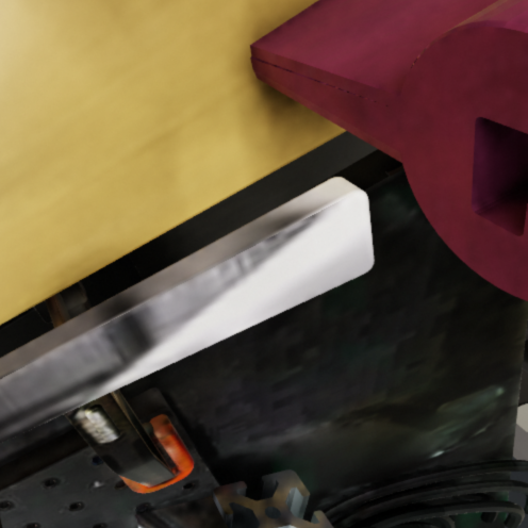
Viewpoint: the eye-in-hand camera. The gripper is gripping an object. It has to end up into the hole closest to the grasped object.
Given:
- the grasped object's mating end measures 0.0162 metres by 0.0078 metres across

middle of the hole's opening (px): (499,178)
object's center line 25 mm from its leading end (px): (214,292)

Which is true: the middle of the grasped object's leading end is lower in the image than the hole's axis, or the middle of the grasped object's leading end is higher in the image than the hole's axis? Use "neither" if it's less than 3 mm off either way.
higher
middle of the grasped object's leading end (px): (363,218)
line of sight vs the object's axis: 72°
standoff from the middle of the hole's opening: 20 mm

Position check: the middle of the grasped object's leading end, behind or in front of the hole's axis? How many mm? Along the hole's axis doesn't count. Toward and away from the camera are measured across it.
4 mm in front

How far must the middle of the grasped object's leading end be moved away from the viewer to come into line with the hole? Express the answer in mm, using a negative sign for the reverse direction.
4

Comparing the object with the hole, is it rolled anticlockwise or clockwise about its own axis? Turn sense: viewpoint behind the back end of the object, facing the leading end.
anticlockwise
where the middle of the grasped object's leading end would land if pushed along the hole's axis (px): (502,145)

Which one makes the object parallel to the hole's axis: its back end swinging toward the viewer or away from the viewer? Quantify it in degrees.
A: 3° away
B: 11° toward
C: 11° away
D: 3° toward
D

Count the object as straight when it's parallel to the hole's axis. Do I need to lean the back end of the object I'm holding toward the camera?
Yes.
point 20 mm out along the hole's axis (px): (368,244)
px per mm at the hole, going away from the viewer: 4.4
